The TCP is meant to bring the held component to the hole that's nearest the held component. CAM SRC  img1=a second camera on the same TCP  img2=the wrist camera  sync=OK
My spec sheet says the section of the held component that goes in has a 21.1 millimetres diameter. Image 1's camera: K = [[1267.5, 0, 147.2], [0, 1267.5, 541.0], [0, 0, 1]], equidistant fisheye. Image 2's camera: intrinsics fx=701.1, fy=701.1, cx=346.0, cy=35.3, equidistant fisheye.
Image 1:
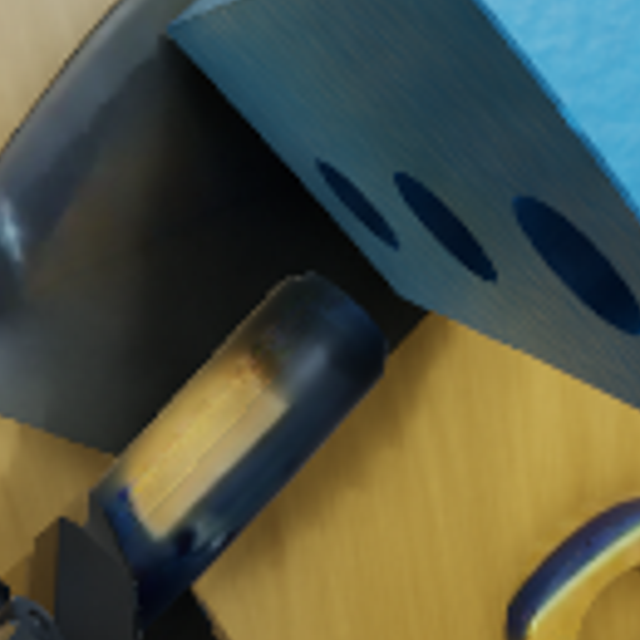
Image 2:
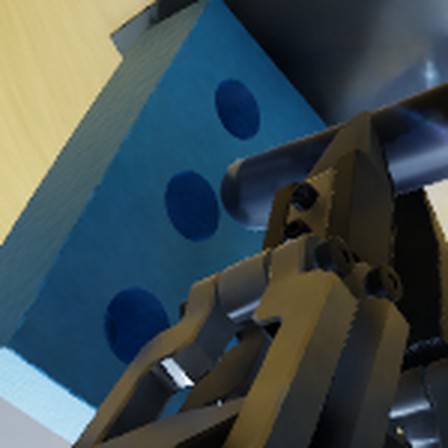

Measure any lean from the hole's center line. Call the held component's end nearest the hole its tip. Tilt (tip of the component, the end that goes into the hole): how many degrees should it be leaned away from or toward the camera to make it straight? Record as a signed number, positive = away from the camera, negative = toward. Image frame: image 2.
-6°
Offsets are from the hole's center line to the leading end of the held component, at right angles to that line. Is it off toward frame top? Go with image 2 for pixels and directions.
No
